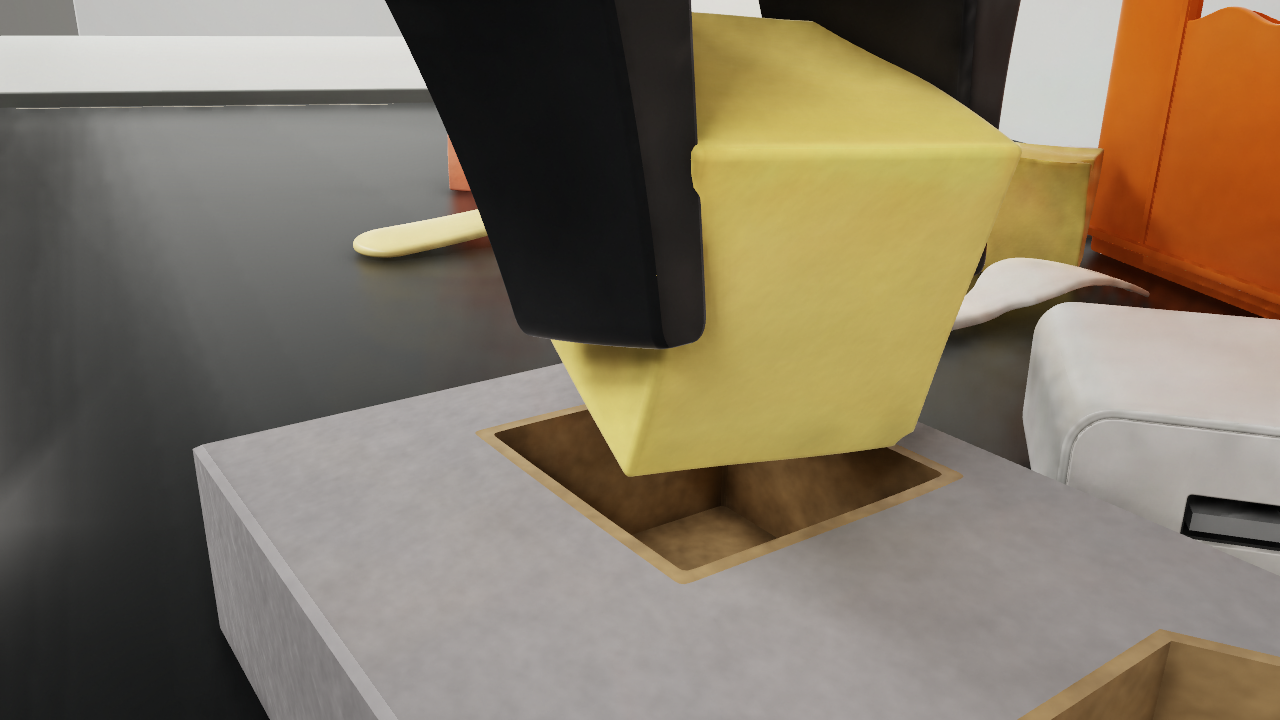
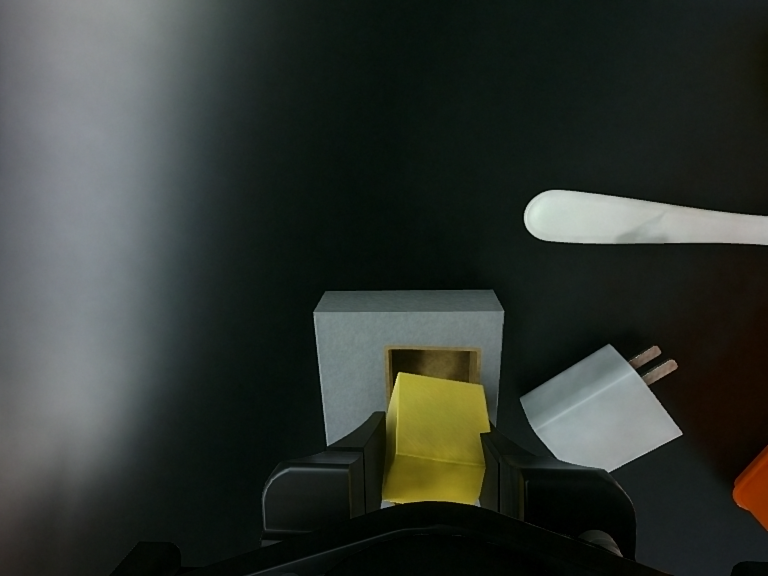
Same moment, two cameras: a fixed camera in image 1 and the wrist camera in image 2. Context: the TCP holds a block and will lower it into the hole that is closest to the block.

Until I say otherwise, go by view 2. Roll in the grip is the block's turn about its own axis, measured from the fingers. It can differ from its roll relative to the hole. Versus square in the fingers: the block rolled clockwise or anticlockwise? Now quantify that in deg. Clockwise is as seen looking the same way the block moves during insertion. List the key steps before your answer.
Across its leading end, its midline runs from [390, 398] to [471, 409]
Square in the fingers, that would run from [390, 403] to [473, 404]
So it's rolled about 13° clockwise
So: clockwise, 13°
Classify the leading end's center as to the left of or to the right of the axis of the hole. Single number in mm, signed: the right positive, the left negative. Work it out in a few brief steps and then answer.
Leading end at [431, 404], hole at [432, 388]
Gap along the axis ≈ 11.6 mm
Pushed straight in, it lands at [430, 388]
Its miss has a component of 2.0 px to the left
Scale that way ≈ 2.26 px/mm
Offset = 2.0 / 2.26 = 0.9 mm
So: -0.9
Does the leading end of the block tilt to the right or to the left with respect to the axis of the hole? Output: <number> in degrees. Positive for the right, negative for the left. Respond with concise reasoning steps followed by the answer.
Leading end at [431, 404]
30 mm back along its center line: [434, 473]
If it were straight, that would be at [435, 456]
The difference has a component of 2.0 px to the left
At about 2.83 px/mm, that's 2.0 / 2.83 = 0.7 mm
Its tail end leans asin(0.7 / 30) = 1° that way, so its leading end points to the right
So: 1
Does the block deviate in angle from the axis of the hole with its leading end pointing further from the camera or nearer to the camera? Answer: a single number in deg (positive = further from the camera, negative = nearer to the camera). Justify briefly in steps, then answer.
Leading end at [431, 404]
30 mm back along its center line: [434, 473]
If it were straight, that would be at [435, 456]
The difference has a component of 20.3 px further from the camera
At about 2.23 px/mm, that's 20.3 / 2.23 = 9.1 mm
Its tail end leans asin(9.1 / 30) = 18° that way, so its leading end points nearer to the camera
So: -18
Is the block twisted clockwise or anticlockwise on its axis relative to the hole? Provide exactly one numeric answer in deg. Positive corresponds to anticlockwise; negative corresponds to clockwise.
-12
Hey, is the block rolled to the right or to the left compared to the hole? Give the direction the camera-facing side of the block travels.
right
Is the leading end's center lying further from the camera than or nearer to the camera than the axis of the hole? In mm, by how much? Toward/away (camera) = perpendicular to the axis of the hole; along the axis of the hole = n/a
nearer, 0.2 mm
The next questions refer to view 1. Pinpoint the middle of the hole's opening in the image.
[710, 453]
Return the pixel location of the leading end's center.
[707, 364]
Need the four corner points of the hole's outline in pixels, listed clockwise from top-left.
[491, 433], [726, 372], [945, 474], [685, 576]
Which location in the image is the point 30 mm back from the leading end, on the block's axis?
[775, 122]
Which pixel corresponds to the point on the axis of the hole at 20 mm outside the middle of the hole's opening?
[717, 293]
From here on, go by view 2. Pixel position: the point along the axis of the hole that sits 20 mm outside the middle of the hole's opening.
[434, 417]
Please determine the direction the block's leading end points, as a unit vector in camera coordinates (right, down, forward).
[0.06, -0.61, 0.79]
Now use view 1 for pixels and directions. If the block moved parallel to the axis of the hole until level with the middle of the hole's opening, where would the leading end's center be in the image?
[703, 454]
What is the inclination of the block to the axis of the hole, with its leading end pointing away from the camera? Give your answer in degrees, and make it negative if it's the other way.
14
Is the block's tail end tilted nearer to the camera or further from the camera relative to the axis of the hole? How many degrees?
nearer, 14°
